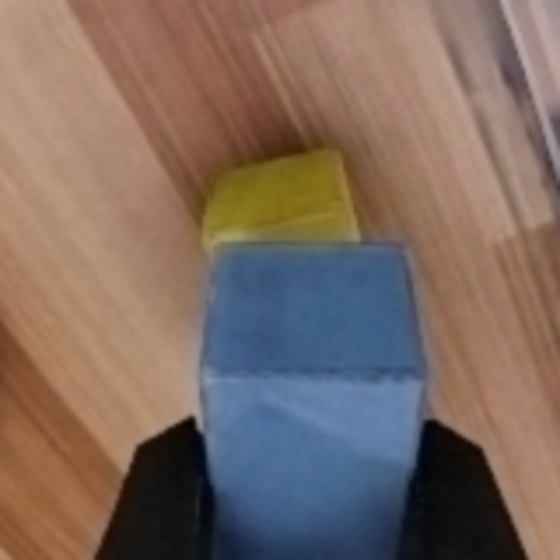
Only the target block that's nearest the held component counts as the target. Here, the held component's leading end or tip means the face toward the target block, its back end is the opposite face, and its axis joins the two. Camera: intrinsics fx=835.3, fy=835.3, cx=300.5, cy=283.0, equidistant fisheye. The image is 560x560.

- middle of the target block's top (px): (307, 343)
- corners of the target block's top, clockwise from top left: (197, 236), (345, 203), (400, 433), (277, 456)
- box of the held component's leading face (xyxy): [213, 237, 406, 486]
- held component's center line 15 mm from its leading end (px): (308, 446)
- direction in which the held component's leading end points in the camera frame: [-0.01, -0.62, 0.78]
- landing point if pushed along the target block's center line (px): (304, 293)
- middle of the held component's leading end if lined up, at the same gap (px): (310, 432)
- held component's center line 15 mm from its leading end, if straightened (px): (308, 440)
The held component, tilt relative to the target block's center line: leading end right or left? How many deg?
0°
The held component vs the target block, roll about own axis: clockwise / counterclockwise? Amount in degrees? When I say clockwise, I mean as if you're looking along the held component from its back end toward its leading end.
14° clockwise
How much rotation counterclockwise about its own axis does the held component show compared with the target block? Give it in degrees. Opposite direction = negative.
-14
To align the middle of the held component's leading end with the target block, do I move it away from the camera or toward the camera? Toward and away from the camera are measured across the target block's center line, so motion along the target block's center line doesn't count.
away
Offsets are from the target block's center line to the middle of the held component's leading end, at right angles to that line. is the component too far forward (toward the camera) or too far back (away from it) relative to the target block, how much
too far forward, 13 mm
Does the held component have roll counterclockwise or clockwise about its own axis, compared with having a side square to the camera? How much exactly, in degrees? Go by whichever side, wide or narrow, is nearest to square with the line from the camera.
2° clockwise
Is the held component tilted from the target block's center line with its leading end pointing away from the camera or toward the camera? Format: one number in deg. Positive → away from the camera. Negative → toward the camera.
-5
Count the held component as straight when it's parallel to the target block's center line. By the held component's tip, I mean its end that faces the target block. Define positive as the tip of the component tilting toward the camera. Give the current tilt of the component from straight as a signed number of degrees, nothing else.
5
